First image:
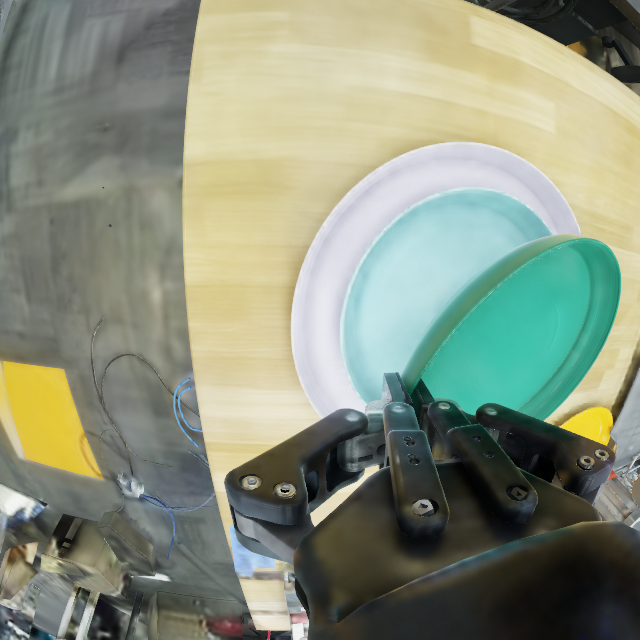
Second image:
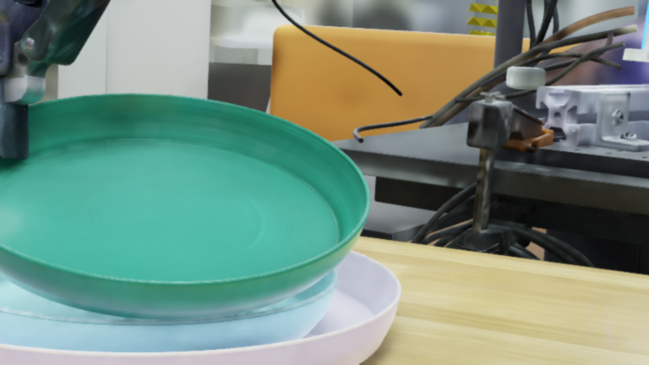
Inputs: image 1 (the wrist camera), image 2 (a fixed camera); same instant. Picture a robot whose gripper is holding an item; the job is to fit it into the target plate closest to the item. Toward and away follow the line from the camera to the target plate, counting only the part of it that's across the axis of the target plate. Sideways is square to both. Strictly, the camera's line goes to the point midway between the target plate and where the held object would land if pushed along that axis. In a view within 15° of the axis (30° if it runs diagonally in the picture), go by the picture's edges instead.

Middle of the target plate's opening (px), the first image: [473, 326]
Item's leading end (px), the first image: [507, 356]
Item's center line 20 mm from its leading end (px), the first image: [525, 376]
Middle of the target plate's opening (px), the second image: [140, 264]
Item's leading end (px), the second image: [160, 219]
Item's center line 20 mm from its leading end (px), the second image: [162, 179]
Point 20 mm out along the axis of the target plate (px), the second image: [141, 222]
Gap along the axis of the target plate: 25.3 mm
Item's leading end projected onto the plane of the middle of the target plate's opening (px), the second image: [158, 273]
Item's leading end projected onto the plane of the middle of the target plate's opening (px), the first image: [488, 340]

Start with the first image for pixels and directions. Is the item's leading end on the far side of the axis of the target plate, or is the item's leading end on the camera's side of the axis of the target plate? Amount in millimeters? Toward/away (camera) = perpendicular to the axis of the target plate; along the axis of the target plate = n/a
Far side, 18.9 mm

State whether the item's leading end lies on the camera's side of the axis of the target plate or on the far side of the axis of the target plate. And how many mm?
Far side, 18.9 mm

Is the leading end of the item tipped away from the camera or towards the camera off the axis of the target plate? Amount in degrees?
Towards, 16°

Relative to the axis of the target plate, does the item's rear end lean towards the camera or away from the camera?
Away

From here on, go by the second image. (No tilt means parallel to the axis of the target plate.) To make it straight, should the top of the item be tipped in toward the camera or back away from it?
It should be tipped 17 degrees back away from the camera.

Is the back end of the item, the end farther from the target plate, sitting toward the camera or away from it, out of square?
Toward the camera
